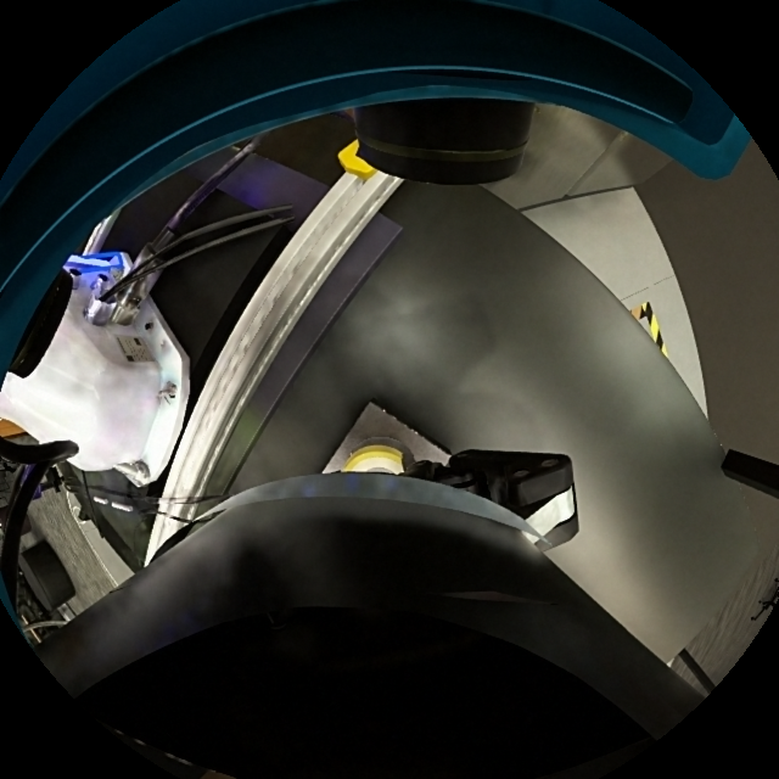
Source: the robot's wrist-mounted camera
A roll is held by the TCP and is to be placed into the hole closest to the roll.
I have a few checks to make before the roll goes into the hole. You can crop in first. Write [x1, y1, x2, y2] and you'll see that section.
[310, 390, 440, 520]
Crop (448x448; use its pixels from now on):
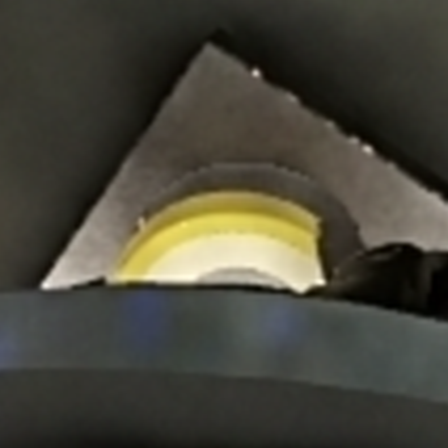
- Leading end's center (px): (238, 297)
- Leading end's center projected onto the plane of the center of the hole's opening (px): (247, 269)
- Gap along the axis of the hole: 15 mm
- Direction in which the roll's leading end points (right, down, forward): [-0.01, -0.07, 1.00]
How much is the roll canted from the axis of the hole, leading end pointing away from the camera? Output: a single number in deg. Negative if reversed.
2
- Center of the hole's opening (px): (248, 268)
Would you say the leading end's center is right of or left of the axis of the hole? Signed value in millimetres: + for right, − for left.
0
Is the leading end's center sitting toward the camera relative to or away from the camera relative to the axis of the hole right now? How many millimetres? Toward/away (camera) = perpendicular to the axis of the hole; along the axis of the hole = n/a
0 mm
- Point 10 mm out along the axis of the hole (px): (243, 286)
